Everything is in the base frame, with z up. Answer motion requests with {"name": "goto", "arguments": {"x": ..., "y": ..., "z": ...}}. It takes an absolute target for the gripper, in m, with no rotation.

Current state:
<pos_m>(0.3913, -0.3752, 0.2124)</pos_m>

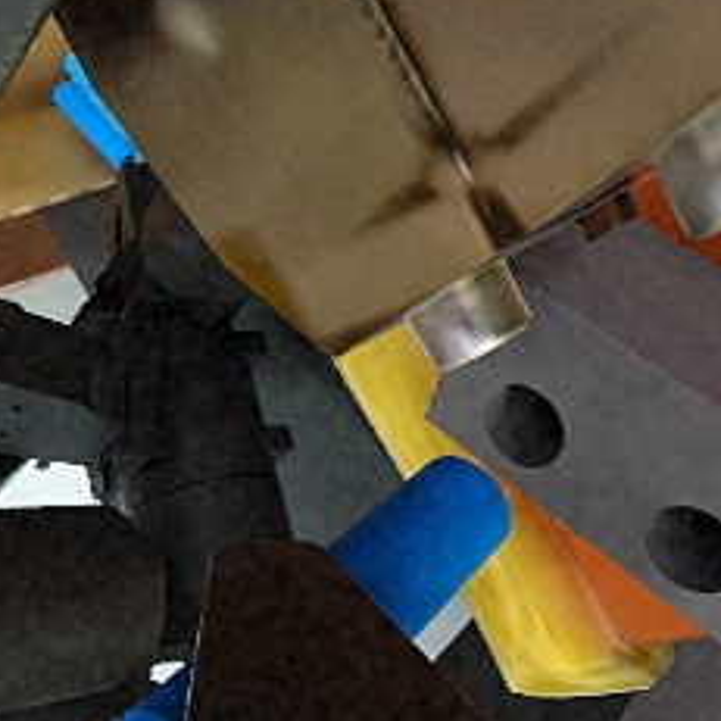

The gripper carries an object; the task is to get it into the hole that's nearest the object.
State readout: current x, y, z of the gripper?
(0.3913, -0.3752, 0.2124)
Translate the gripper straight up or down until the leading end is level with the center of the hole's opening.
{"name": "goto", "arguments": {"x": 0.3913, "y": -0.3752, "z": 0.1838}}
